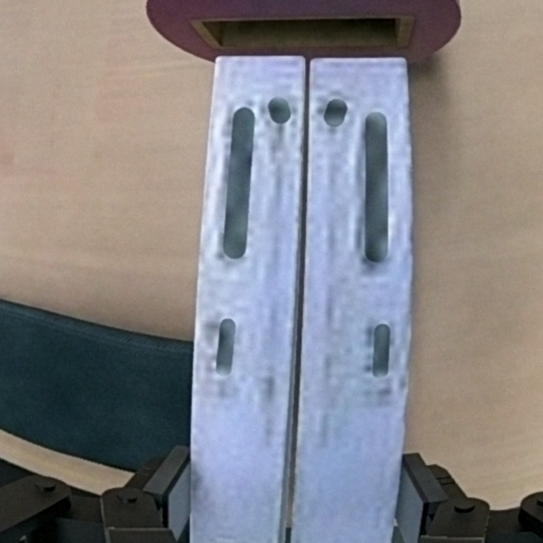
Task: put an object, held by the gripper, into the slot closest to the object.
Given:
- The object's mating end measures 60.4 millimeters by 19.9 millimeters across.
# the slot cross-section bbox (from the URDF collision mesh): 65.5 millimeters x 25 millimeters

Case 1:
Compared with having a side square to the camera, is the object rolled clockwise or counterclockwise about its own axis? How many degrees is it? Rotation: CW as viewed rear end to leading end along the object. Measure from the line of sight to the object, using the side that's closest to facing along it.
1° clockwise
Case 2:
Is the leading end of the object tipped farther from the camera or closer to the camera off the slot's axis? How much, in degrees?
4° farther
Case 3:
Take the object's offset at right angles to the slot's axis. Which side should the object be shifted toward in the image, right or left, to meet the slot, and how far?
Left, 3.3 mm
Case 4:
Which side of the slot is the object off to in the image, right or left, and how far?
Right, 3.3 mm
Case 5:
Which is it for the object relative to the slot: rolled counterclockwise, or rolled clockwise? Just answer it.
clockwise
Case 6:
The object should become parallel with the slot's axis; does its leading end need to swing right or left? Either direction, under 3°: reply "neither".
neither
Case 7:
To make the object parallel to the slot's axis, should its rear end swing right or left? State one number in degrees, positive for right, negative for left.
-1
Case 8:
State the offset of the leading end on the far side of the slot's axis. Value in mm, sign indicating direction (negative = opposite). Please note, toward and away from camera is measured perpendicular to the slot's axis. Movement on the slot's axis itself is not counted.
-0.4
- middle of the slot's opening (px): [302, 33]
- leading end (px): [311, 66]
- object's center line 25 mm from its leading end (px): [309, 140]
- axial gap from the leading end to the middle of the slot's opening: 11.8 mm
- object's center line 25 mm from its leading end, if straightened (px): [308, 141]
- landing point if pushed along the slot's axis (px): [312, 33]
